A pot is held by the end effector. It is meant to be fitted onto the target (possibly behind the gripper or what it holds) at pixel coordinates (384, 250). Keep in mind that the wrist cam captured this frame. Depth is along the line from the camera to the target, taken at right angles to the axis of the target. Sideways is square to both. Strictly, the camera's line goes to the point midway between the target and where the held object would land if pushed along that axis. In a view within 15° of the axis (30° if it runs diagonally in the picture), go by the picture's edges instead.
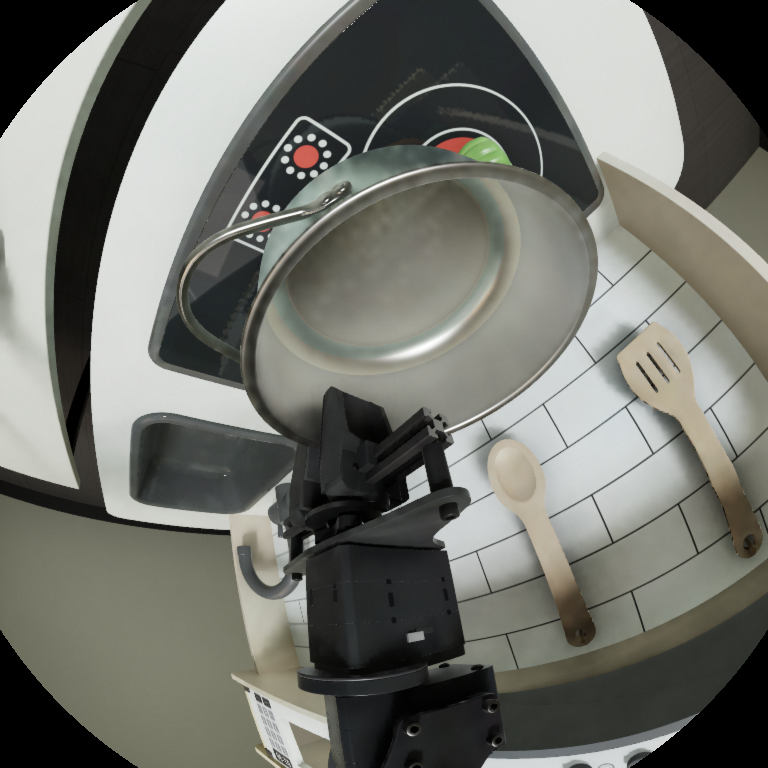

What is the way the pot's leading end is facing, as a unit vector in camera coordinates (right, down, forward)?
[-0.29, -0.78, 0.56]
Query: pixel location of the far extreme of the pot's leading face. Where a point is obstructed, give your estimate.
(429, 332)
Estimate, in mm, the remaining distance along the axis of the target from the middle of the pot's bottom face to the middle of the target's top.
39.0 mm
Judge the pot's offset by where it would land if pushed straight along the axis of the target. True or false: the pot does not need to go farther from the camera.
False
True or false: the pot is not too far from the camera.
True
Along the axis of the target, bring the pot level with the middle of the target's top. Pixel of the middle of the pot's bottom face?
(372, 231)
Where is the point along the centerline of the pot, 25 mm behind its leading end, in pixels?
(416, 306)
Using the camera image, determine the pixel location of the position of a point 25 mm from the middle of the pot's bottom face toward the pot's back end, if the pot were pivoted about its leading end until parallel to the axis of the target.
(414, 305)
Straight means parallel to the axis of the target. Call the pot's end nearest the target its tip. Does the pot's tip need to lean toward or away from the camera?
It needs to lean away from the camera.
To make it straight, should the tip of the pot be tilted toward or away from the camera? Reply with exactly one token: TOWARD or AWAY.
AWAY
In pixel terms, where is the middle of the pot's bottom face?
(394, 269)
